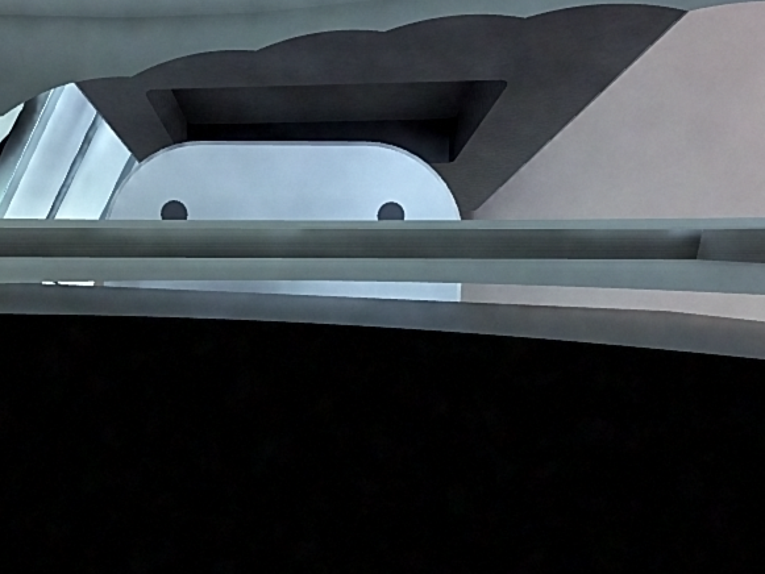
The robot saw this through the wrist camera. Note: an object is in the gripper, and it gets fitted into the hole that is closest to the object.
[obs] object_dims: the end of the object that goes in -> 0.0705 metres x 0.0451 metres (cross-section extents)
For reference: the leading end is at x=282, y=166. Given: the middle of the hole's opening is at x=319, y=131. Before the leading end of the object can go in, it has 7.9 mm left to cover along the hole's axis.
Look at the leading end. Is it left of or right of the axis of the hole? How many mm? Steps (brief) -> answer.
Leading end at x=282, y=166, hole at x=319, y=131
Gap along the axis ≈ 7.9 mm
Pushed straight in, it lands at x=283, y=132
Its miss has a component of 36.9 px left
Scale that way ≈ 4.26 px/mm
Offset = 36.9 / 4.26 = 8.7 mm
So: left, 8.7 mm

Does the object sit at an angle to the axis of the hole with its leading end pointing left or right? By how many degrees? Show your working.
Leading end at x=282, y=166
20 mm back along its center line: x=281, y=253
If it were straight, that would be at x=281, y=252
The difference has a component of 0.7 px left
At about 4.17 px/mm, that's 0.7 / 4.17 = 0.2 mm
Its rear end leans asin(0.2 / 20) = 1° that way, so its leading end points right
So: right, 1°

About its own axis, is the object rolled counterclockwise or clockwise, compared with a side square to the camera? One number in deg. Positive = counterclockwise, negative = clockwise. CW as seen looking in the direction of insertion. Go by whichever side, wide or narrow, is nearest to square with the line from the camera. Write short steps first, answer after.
Across its leading end, its midline runs from x=180, y=166 to x=385, y=167
Square to the camera, that would run from x=180, y=166 to x=385, y=167
So it's rolled about 0°
So: 0

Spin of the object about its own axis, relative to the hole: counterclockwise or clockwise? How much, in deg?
clockwise, 3°

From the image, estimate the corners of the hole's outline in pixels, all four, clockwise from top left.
x=142, y=89, x=511, y=79, x=452, y=162, x=187, y=167
